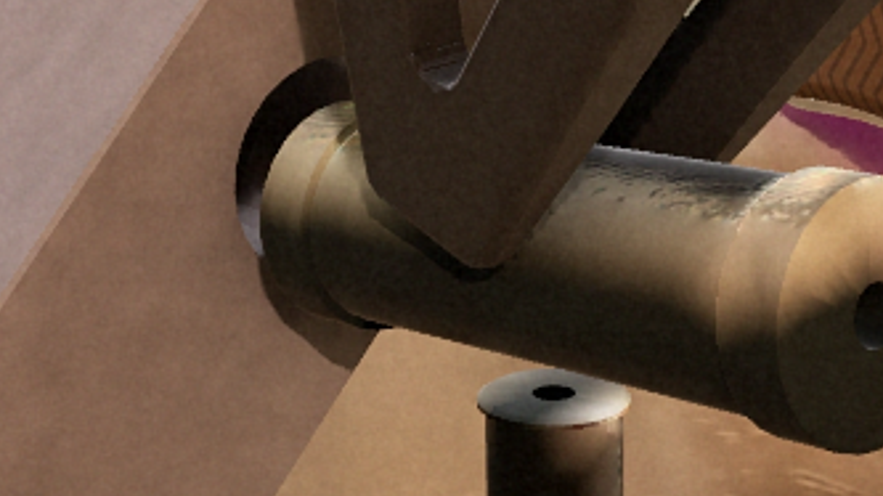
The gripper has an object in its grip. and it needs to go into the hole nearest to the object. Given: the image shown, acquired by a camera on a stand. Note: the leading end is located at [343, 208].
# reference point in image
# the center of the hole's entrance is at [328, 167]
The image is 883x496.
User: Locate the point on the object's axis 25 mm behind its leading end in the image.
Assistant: [530, 246]
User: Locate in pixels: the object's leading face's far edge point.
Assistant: [422, 237]
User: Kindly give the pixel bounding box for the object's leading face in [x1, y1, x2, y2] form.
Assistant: [255, 99, 427, 318]
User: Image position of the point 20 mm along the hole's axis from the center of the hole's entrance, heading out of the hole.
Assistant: [465, 216]
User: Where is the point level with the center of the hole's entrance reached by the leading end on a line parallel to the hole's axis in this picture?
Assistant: [307, 195]
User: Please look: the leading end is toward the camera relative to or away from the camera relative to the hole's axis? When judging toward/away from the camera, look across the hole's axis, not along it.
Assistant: toward
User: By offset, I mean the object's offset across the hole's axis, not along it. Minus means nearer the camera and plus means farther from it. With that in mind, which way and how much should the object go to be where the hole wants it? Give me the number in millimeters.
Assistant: +1.3 mm
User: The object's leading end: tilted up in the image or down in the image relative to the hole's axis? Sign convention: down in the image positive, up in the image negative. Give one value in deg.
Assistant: +6
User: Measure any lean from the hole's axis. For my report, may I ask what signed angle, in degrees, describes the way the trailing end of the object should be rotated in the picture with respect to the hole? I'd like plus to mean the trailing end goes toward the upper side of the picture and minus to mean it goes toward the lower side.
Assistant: -6°
